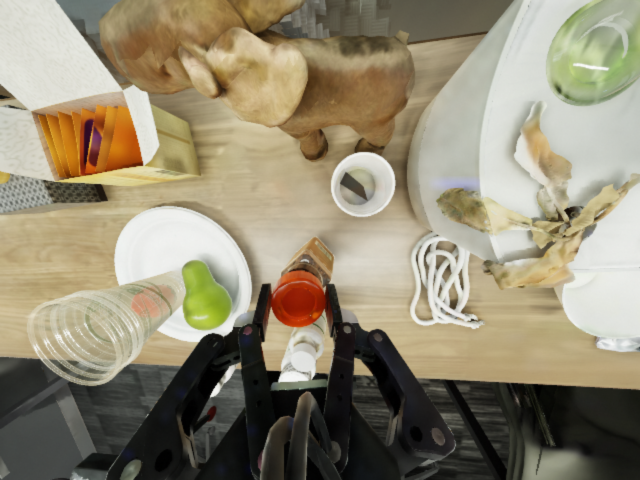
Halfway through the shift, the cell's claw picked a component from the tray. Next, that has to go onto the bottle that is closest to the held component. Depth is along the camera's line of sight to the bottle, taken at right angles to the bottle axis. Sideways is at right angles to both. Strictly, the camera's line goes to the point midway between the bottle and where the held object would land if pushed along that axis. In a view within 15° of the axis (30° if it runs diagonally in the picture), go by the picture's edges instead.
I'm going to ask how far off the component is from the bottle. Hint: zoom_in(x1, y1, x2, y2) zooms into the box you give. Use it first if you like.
zoom_in(250, 230, 350, 330)
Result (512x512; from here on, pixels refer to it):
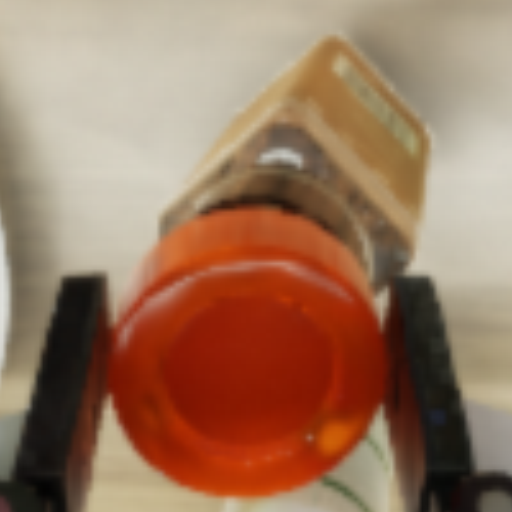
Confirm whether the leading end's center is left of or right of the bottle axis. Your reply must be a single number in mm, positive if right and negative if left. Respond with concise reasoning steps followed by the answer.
Leading end at (248, 330), bottle at (262, 291)
Gap along the axis ≈ 12.8 mm
Pushed straight on, it lands at (263, 295)
Its miss has a component of 2.7 px right
Scale that way ≈ 5.47 px/mm
Offset = 2.7 / 5.47 = 0.5 mm
Answer: 0.5
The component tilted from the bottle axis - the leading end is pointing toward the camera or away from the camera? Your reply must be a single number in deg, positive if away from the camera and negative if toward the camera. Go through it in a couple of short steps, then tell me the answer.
Leading end at (248, 330)
10 mm back along its center line: (249, 360)
If it were straight, that would be at (235, 362)
The difference has a component of 5.9 px toward the camera
At about 5.52 px/mm, that's 5.9 / 5.52 = 1.1 mm
Its rear end leans asin(1.1 / 10) = 6° that way, so its leading end points away from the camera
Answer: 6
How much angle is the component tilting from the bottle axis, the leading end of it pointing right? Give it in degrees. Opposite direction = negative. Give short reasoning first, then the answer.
Leading end at (248, 330)
10 mm back along its center line: (249, 360)
If it were straight, that would be at (235, 362)
The difference has a component of 12.8 px right
At about 6.23 px/mm, that's 12.8 / 6.23 = 2.1 mm
Its rear end leans asin(2.1 / 10) = 12° that way, so its leading end points left
Answer: -12
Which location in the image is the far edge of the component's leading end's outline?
(203, 443)
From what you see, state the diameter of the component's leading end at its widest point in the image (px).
262 px
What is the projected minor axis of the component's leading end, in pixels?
238 px
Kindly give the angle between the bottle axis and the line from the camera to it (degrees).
29°
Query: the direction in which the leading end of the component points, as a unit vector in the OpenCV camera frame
[-0.13, -0.21, 0.97]
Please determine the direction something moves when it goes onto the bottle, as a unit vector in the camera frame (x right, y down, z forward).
[0.10, -0.23, 0.97]
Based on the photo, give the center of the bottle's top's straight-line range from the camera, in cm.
18.6 cm
